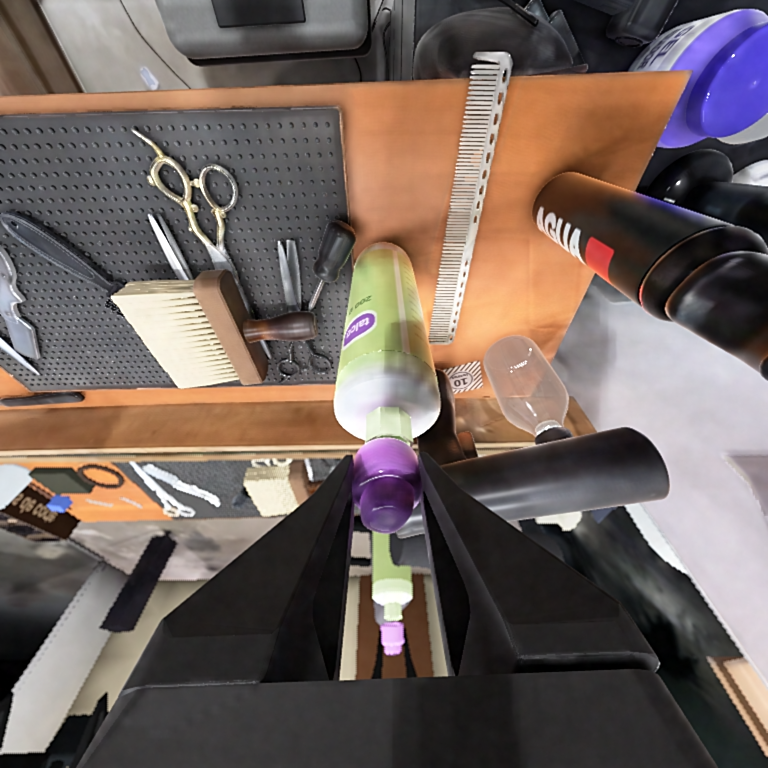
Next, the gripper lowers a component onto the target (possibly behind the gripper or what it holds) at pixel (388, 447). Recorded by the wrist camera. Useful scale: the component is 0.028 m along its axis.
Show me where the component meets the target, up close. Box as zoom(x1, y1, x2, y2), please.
zoom(310, 390, 480, 560)
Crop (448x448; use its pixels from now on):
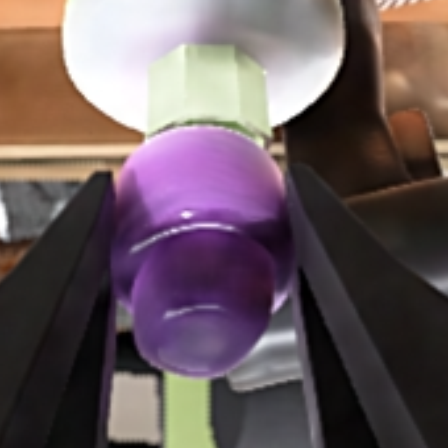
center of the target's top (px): (207, 152)
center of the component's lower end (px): (199, 190)
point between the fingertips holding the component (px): (200, 197)
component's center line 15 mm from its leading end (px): (203, 261)
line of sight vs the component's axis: 42 deg
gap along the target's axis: 6 mm
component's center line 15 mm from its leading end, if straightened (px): (201, 280)
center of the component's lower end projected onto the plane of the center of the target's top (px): (198, 158)

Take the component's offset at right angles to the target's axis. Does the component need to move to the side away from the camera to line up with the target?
No

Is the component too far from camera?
Yes

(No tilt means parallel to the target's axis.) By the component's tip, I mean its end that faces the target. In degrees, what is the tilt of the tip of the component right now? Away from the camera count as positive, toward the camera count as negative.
+17°

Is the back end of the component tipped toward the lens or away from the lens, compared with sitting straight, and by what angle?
Toward the lens, 17°
